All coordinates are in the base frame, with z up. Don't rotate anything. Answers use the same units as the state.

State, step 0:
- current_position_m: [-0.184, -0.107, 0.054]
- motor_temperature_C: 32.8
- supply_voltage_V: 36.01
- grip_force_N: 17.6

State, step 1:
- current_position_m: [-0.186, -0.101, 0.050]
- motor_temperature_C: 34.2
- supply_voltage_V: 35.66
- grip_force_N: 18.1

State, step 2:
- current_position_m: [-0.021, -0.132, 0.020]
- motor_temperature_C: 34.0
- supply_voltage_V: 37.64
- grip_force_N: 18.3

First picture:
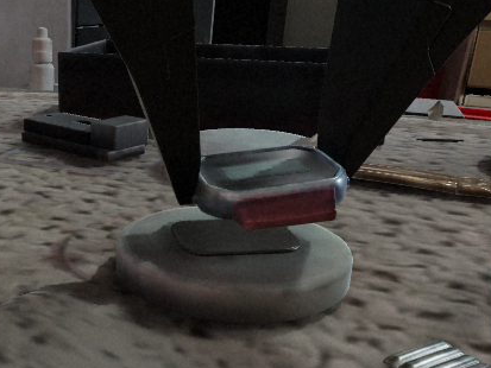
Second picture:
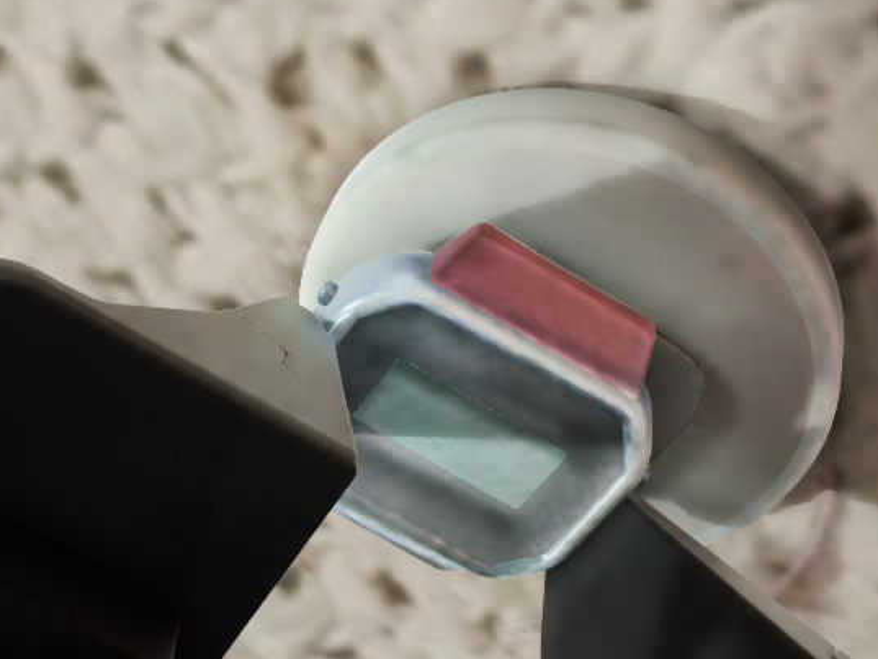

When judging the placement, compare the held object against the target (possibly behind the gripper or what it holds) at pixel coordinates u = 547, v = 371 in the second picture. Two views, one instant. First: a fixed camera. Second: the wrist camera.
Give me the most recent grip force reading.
18.3 N
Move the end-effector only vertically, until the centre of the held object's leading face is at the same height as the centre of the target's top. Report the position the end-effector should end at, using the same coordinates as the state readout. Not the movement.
[-0.021, -0.132, 0.011]
